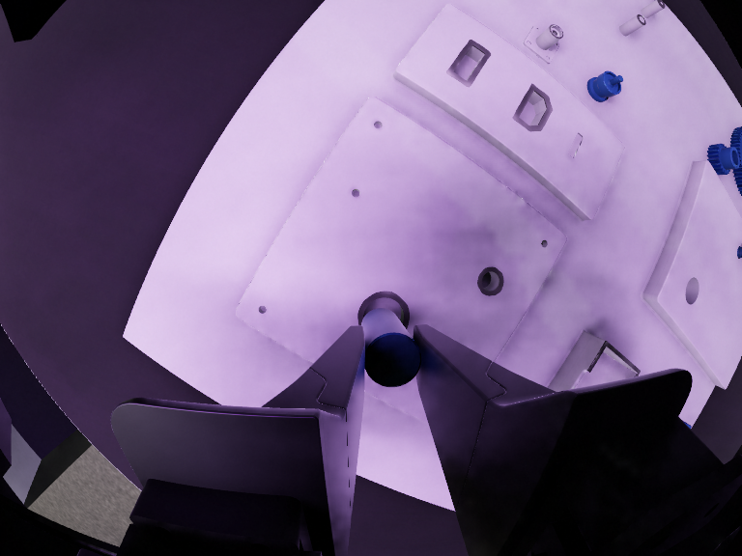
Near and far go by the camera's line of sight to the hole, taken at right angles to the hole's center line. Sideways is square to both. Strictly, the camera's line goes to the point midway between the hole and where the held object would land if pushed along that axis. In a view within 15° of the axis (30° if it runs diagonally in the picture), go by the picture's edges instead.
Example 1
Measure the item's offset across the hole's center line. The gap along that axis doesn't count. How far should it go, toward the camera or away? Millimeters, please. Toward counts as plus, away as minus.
+2.4 mm
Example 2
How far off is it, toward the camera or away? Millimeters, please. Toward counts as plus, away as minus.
-2.4 mm
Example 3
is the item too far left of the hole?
yes
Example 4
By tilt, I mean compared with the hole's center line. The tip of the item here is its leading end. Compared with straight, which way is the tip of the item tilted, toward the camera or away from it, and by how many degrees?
Away from the camera, 5°
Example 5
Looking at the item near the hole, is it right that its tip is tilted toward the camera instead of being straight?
No
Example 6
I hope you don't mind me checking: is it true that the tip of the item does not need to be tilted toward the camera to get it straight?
No
